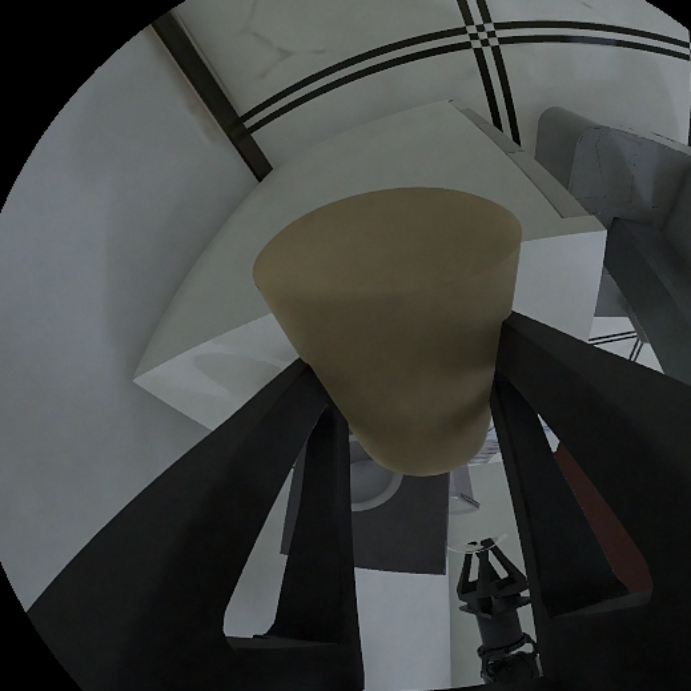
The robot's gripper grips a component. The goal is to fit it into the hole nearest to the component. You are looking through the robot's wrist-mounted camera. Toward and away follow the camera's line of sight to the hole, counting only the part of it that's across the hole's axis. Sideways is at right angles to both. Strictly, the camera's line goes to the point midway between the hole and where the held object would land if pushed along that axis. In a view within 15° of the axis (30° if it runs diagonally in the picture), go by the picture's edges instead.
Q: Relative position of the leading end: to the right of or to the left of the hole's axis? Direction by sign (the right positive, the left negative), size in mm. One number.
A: 34
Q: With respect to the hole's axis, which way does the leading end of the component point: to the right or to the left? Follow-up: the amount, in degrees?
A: 0 deg
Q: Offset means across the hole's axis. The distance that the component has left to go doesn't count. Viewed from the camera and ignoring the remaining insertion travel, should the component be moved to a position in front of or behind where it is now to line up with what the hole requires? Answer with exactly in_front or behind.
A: behind
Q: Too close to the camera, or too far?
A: Too close.
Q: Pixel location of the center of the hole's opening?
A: [352, 471]
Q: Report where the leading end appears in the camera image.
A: [423, 428]
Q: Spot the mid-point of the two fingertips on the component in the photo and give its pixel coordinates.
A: [406, 343]
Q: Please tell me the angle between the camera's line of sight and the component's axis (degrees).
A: 25
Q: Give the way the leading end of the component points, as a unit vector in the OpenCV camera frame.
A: [0.11, 0.53, 0.84]
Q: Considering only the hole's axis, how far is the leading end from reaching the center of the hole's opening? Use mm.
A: 63 mm
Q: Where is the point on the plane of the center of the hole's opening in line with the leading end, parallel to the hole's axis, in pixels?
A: [431, 476]
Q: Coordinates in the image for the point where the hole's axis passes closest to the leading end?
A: [306, 423]
